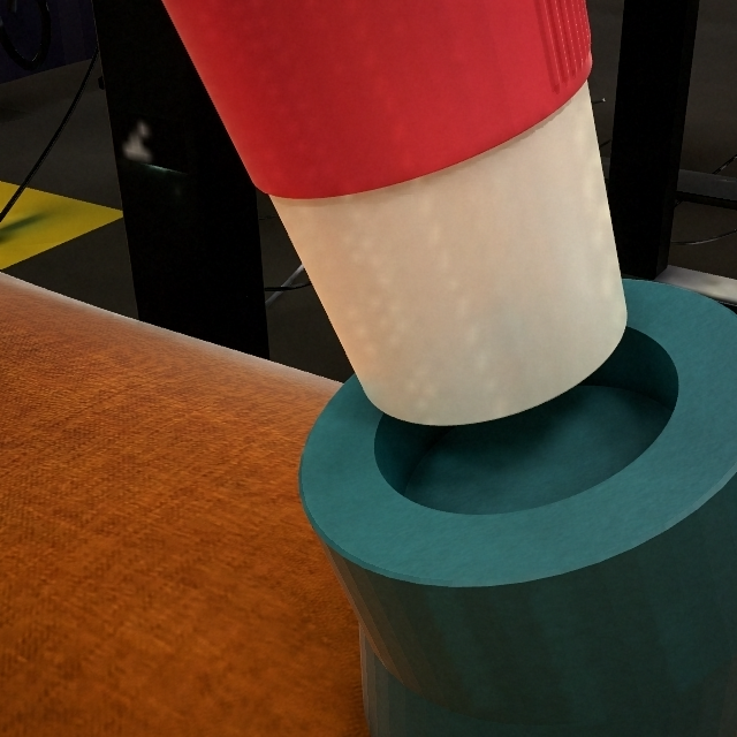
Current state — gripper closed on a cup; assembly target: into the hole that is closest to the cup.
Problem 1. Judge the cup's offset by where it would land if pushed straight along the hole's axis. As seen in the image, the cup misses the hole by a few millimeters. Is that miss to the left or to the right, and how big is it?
To the left, 2 mm
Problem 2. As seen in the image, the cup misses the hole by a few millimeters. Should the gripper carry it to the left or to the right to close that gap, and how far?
To the right, 2 mm
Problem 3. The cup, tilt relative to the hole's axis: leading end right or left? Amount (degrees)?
0 deg
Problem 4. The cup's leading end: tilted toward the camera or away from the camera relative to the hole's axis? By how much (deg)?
1 deg toward
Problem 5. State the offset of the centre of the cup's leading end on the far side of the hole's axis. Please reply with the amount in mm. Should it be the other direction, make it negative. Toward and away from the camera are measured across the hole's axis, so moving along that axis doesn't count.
+27
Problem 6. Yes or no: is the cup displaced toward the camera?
No
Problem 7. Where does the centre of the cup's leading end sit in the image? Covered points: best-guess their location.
[491, 342]
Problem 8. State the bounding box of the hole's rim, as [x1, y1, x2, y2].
[374, 318, 678, 514]
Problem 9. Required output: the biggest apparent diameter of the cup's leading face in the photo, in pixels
274
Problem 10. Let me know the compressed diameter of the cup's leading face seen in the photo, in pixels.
140
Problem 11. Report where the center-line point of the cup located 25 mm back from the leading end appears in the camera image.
[463, 257]
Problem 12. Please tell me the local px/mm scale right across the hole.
4.3
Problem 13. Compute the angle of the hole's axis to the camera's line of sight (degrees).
55
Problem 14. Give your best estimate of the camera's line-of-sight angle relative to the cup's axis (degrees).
59
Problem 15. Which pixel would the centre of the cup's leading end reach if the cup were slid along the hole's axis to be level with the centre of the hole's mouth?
[494, 351]
